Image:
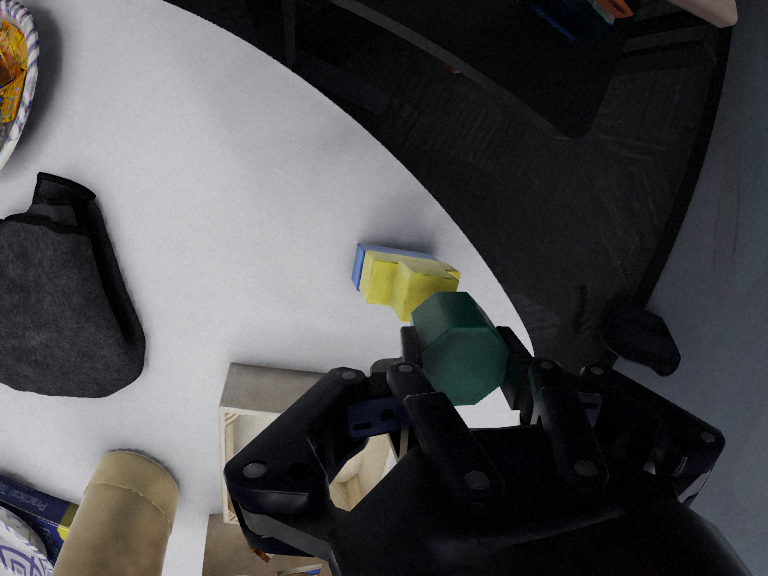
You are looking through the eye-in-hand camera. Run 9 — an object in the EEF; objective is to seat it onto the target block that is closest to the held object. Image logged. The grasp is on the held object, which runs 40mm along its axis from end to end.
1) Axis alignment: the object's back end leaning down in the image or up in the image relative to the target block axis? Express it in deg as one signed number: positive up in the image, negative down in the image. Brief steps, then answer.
Leading end at (447, 326)
30 mm back along its center line: (458, 356)
If it were straight, that would be at (472, 354)
The difference has a component of 0.9 px down in the image
At about 2.08 px/mm, that's 0.9 / 2.08 = 0.4 mm
Its back end leans asin(0.4 / 30) = 1° that way, so its leading end points up in the image
So: -1
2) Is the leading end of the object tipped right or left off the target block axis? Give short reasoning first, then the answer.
Leading end at (447, 326)
30 mm back along its center line: (458, 356)
If it were straight, that would be at (472, 354)
The difference has a component of 13.4 px left
At about 2.16 px/mm, that's 13.4 / 2.16 = 6.2 mm
Its back end leans asin(6.2 / 30) = 12° that way, so its leading end points right
So: Right
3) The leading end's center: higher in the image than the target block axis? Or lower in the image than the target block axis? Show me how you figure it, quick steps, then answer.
Leading end at (447, 326), target block at (430, 300)
Gap along the axis ≈ 32.5 mm
Pushed straight on, it lands at (425, 303)
Its miss has a component of 2.5 px down in the image
Scale that way ≈ 1.65 px/mm
Offset = 2.5 / 1.65 = 1.5 mm
So: Lower
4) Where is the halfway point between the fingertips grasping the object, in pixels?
(453, 344)
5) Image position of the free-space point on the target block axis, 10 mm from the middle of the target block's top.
(436, 307)
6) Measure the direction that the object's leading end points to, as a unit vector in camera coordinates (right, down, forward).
[-0.02, -0.33, 0.94]
